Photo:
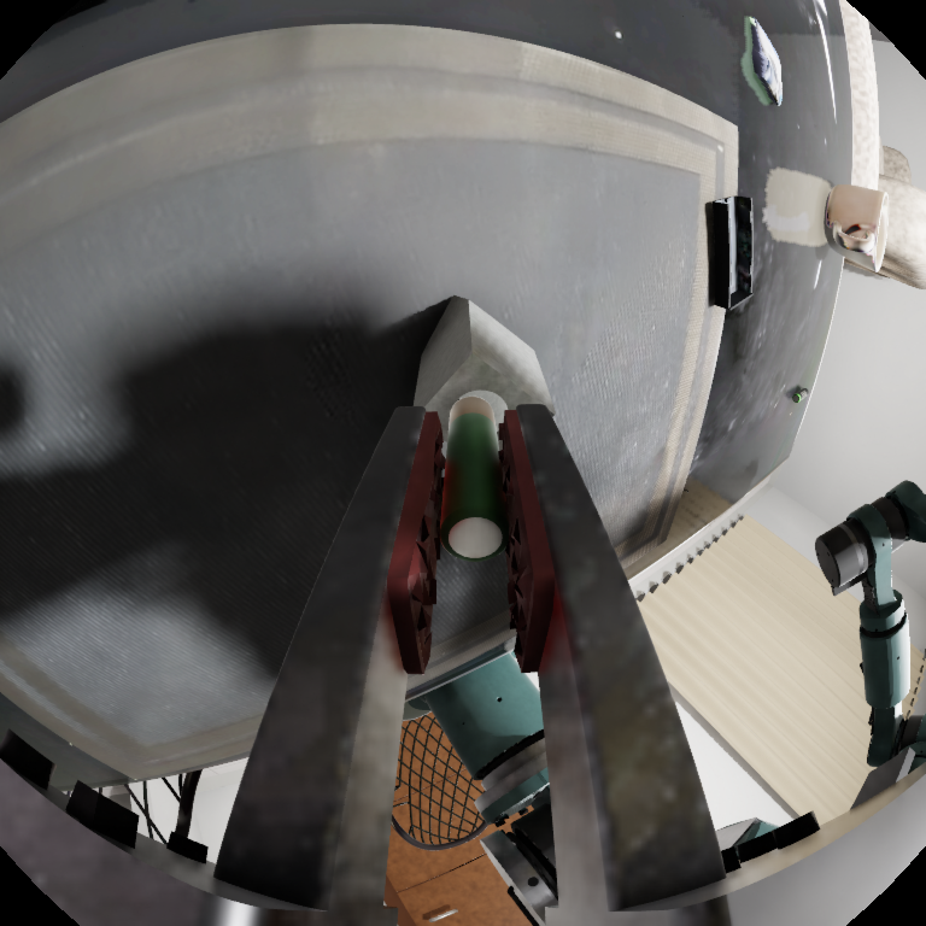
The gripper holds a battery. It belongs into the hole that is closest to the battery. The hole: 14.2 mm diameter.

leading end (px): x=471, y=414
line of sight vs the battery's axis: 23°
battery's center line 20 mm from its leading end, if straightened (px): x=474, y=471
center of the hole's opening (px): x=479, y=414
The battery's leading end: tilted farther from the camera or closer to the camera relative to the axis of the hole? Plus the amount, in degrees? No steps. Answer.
11° farther
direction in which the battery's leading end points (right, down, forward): [0.01, -0.50, 0.86]
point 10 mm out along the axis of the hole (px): x=481, y=438
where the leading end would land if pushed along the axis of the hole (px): x=471, y=402
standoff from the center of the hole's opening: 5 mm
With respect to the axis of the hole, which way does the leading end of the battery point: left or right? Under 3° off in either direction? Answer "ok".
ok
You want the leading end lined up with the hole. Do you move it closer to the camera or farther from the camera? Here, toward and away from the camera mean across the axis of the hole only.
farther
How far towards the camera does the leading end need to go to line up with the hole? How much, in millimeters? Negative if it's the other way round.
-4
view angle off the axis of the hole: 34°
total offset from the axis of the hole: 4 mm
